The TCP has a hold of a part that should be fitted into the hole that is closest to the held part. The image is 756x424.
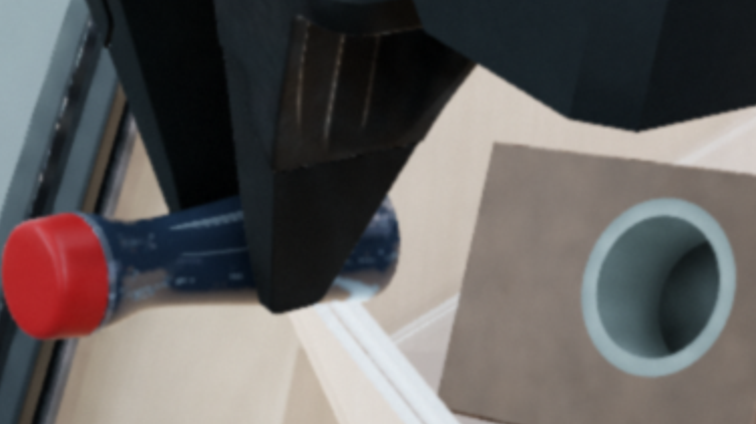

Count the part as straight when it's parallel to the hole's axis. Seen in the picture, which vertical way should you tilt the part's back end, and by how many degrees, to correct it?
Up, 19°
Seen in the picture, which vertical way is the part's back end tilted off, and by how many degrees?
Down, 19°
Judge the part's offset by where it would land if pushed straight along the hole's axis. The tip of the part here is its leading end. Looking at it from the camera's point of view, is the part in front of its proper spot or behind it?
behind
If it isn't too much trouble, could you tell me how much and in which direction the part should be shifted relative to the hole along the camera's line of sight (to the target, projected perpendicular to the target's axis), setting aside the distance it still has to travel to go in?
14.8 mm toward the camera
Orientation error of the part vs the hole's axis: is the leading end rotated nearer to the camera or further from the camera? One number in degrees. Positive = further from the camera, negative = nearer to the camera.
-6
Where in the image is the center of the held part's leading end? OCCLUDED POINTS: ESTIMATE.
(359, 233)
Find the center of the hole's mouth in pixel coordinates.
(656, 286)
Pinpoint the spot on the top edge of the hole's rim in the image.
(678, 217)
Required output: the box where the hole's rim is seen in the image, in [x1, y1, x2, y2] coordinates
[596, 215, 719, 358]
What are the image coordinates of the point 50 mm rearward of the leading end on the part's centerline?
(104, 270)
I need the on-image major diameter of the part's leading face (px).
134 px
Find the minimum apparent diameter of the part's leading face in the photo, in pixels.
84 px
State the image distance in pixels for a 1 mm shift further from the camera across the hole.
4.5
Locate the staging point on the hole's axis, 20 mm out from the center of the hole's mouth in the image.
(597, 267)
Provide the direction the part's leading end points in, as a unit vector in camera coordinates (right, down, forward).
[0.73, -0.10, 0.68]
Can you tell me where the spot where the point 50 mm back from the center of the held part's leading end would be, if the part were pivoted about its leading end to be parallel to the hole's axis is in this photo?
(144, 169)
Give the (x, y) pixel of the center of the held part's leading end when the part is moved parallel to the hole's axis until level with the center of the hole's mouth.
(584, 301)
